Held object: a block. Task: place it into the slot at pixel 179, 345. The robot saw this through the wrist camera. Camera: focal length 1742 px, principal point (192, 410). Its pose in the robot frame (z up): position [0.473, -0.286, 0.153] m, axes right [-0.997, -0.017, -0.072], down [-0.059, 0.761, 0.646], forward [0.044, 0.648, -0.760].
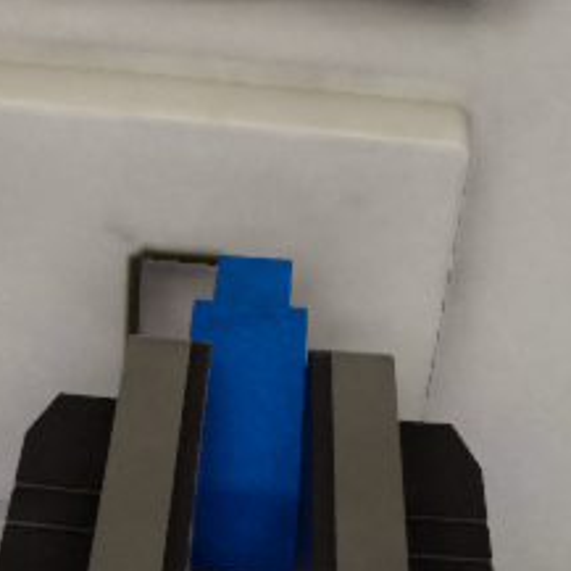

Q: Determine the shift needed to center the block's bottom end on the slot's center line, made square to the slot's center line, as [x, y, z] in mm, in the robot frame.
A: [7.5, 11.6, 0.0]

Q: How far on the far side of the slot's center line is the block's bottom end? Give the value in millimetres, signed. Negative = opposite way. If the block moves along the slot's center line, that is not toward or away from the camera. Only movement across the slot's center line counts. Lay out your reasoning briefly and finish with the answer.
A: Leading end at (252, 337), slot at (179, 345)
Gap along the axis ≈ 12.8 mm
Pushed straight in, it lands at (258, 255)
Its miss has a component of 97.7 px closer to the camera
Scale that way ≈ 8.16 px/mm
Offset = 97.7 / 8.16 = 12.0 mm
Final answer: -12.0

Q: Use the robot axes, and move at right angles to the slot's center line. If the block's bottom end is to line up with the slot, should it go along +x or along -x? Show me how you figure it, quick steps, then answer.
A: Move right ≈ -6.9 mm, along [-1.00, 0.05, 0.00]
Move farther from the camera ≈ 12.0 mm, along [0.05, 1.00, 0.00]
x: -6.9 × -1.0 + 12.0 × 0.05 = 7.5 mm
Final answer: +x

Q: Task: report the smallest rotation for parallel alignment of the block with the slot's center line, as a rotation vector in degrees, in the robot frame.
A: [0, 0, 0]

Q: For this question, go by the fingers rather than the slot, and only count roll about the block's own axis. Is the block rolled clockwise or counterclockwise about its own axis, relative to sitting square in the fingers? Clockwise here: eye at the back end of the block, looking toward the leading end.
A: counterclockwise

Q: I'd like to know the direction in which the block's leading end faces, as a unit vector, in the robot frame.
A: [0.00, 0.01, -1.00]
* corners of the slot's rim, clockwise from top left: (139, 259), (228, 266), (216, 425), (134, 418)
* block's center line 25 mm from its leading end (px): (238, 528)
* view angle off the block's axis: 38°
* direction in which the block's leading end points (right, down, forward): [0.07, -0.64, 0.76]
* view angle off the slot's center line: 38°
